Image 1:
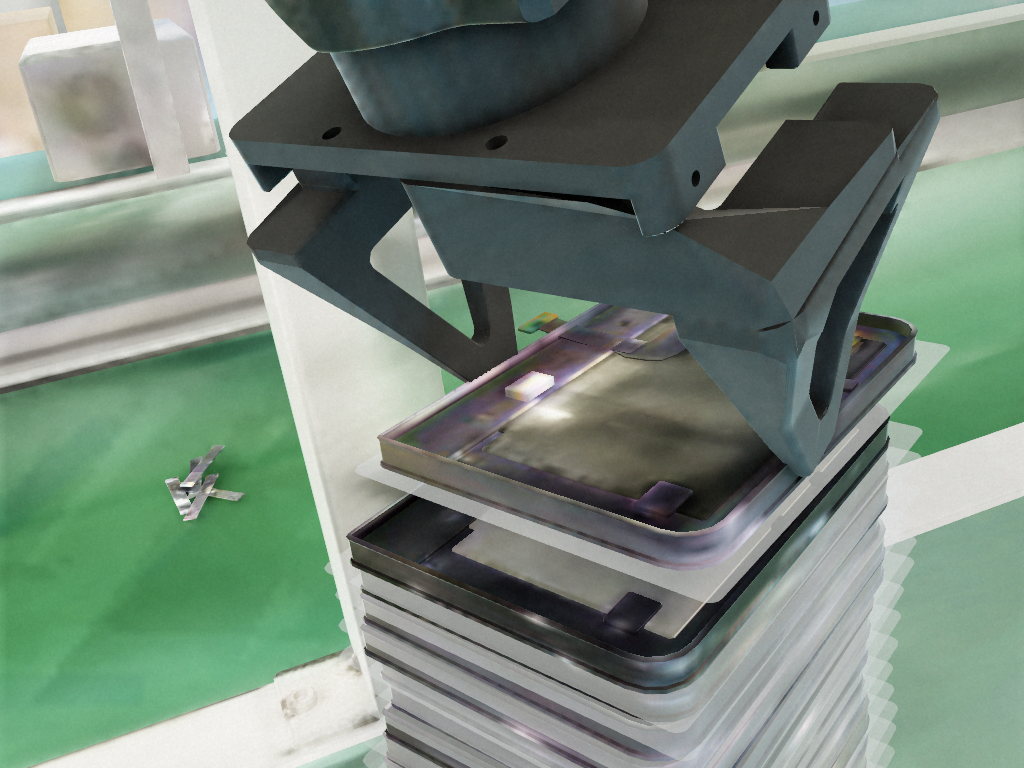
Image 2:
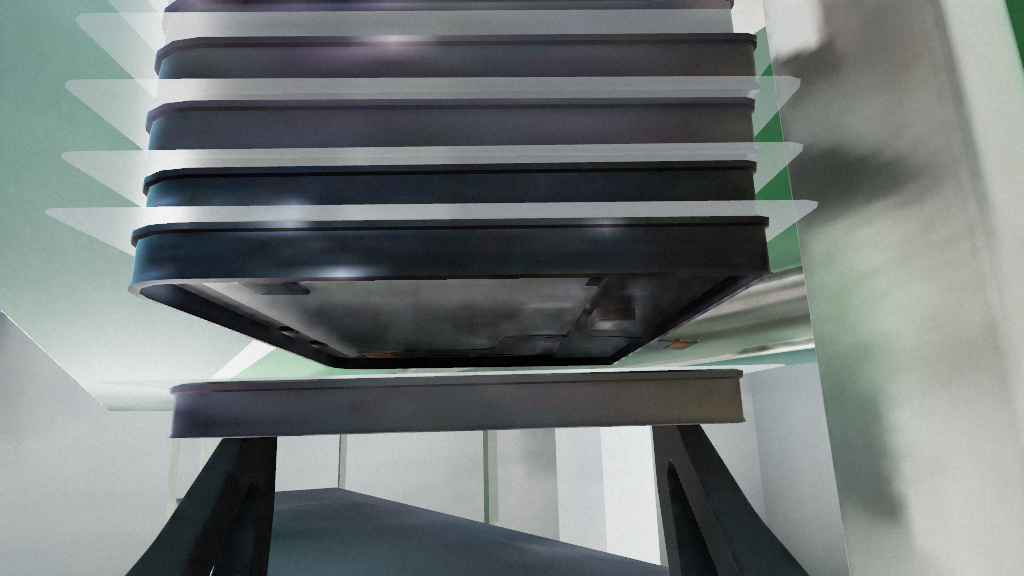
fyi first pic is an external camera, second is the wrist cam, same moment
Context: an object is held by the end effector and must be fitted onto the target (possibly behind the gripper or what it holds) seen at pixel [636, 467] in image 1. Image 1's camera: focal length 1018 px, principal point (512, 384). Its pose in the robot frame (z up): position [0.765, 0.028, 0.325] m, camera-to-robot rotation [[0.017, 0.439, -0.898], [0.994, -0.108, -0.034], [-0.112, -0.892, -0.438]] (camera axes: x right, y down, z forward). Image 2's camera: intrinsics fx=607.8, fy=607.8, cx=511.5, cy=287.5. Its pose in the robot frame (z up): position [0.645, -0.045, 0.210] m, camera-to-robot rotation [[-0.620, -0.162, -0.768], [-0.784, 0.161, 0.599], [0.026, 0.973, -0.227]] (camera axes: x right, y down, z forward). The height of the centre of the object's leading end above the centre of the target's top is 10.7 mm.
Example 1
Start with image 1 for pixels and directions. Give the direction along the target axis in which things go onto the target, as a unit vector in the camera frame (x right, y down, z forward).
[0.11, 0.89, 0.44]
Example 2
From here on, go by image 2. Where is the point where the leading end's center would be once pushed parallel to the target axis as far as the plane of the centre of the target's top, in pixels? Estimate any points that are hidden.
(466, 350)
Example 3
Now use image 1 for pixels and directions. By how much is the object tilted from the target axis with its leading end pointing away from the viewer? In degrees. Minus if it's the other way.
-1
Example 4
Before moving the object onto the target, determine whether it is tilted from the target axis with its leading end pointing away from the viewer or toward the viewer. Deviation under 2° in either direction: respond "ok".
ok
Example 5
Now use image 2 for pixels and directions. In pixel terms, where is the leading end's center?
(467, 393)
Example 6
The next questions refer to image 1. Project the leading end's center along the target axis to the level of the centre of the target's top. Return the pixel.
(668, 441)
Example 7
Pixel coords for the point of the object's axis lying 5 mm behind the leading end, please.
(665, 388)
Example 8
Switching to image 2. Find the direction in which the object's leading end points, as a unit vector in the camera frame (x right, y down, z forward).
[-0.03, -0.98, 0.22]
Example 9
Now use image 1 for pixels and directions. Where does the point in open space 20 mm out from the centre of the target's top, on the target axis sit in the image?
(632, 397)
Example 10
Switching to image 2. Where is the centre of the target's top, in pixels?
(465, 342)
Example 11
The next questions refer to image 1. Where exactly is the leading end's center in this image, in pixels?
(666, 405)
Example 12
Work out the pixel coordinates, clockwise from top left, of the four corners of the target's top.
(340, 537), (617, 345), (904, 404), (670, 676)
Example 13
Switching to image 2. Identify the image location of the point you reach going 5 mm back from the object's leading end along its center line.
(467, 414)
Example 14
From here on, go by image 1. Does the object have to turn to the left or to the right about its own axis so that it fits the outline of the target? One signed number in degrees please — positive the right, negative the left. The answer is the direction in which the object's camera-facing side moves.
+1
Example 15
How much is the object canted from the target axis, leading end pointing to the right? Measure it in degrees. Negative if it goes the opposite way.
0
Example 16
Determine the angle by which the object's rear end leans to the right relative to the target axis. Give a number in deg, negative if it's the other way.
0
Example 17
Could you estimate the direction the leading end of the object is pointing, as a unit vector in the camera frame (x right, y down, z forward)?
[0.11, 0.90, 0.43]
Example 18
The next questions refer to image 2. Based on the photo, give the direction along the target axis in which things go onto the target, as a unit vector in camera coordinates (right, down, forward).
[-0.03, -0.97, 0.23]
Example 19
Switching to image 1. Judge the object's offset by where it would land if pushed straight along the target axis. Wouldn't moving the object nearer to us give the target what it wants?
Yes
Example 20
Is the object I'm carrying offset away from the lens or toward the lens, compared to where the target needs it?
It's offset away from the lens.
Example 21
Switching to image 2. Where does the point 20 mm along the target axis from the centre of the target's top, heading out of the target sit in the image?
(465, 432)
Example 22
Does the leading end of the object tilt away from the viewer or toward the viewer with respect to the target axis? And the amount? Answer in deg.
1° toward
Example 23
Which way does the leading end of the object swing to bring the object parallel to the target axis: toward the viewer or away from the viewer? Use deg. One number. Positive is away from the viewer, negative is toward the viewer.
+1
